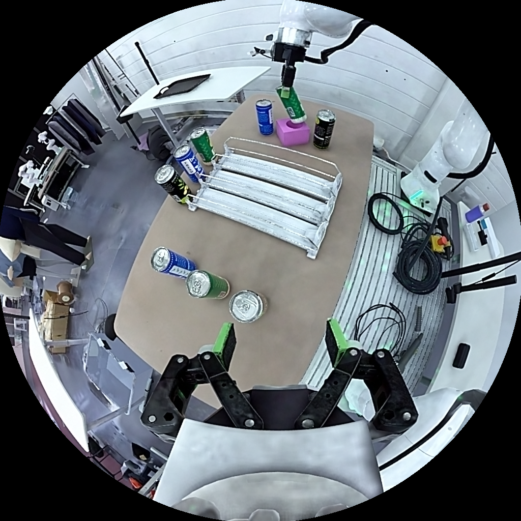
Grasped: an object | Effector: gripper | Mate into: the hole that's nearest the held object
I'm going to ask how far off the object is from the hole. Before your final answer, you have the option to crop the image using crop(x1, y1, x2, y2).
crop(250, 50, 350, 150)
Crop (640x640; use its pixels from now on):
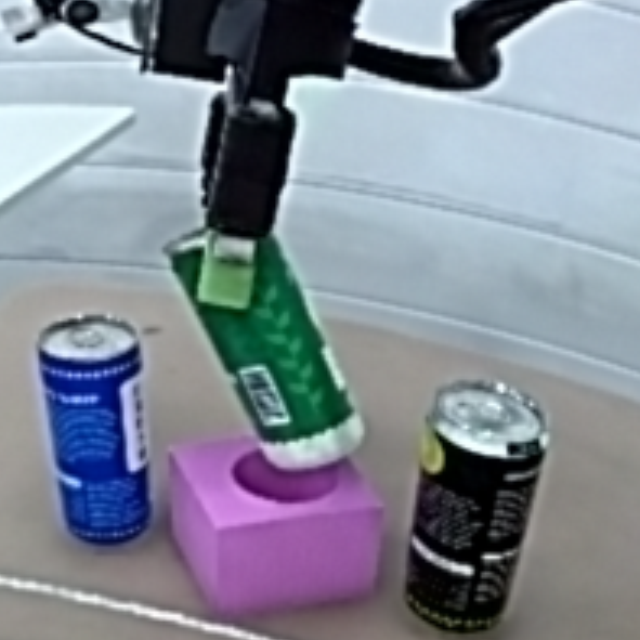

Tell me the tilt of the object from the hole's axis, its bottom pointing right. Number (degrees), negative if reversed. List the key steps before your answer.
Bottom at (318, 450)
50 mm back along its center line: (281, 369)
If it were straight, that would be at (322, 372)
The difference has a component of 41.1 px left
At about 2.09 px/mm, that's 41.1 / 2.09 = 19.7 mm
Its rear end leans asin(19.7 / 50) = 23° that way, so its bottom points right
Answer: 23

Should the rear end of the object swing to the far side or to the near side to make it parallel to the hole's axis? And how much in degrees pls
near side, 11°
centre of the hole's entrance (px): (285, 473)
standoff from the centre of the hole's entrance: 12.0 mm
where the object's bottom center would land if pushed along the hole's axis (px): (317, 468)
